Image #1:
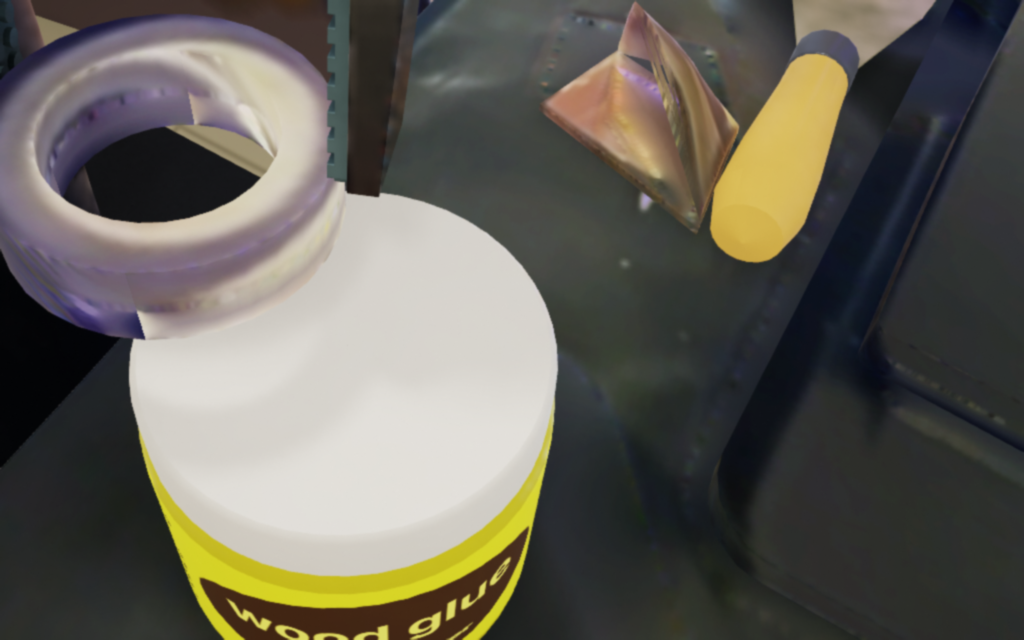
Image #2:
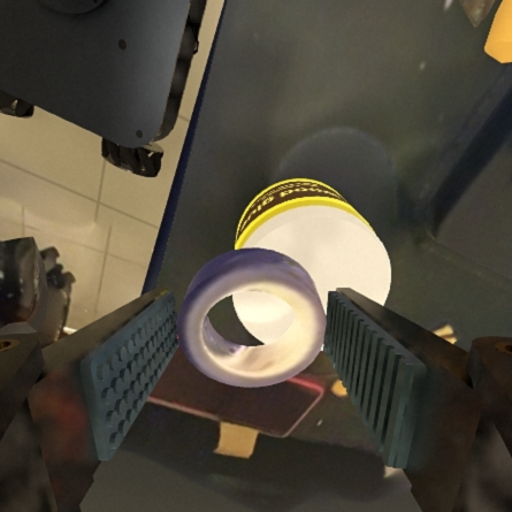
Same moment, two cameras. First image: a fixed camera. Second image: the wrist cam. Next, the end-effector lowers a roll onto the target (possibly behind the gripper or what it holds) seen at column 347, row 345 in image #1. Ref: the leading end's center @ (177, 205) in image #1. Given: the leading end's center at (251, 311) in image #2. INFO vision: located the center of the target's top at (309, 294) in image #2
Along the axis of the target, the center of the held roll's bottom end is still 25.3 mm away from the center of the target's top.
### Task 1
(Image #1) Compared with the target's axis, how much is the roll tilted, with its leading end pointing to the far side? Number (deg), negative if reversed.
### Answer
0
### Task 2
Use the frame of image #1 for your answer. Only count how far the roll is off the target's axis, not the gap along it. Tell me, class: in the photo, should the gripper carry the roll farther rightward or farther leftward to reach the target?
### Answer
It should carry it farther rightward.
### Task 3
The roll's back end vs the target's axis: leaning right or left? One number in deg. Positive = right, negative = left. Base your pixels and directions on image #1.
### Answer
1
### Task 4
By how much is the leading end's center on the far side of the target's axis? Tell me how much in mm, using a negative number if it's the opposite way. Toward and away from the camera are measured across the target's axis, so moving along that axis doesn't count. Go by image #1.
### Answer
15.4
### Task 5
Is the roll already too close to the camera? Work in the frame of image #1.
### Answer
No
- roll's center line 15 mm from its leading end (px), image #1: (162, 140)
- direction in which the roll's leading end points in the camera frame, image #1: [-0.09, 0.58, 0.81]
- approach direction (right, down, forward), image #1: [-0.08, 0.57, 0.82]
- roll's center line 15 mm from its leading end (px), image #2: (251, 332)
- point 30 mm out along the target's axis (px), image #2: (320, 330)
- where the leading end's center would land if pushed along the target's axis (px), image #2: (251, 282)
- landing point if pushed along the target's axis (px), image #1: (199, 297)
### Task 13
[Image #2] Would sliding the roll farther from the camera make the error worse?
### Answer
No
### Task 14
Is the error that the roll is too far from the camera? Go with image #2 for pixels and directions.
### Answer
No
